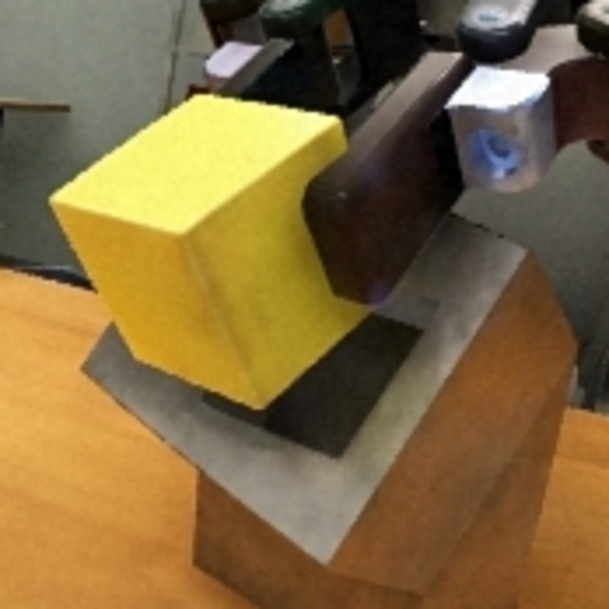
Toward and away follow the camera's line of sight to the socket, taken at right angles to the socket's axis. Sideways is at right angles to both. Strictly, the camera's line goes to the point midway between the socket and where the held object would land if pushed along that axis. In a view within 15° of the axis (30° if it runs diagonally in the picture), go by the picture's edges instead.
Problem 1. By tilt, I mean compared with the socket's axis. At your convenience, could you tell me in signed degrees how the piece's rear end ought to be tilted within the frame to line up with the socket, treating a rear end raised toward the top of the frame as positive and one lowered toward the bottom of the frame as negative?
-22°

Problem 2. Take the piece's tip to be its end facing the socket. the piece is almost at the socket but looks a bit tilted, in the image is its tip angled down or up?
its tip is angled down.

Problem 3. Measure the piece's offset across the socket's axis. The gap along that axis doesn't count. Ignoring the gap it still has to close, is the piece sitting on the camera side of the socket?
No
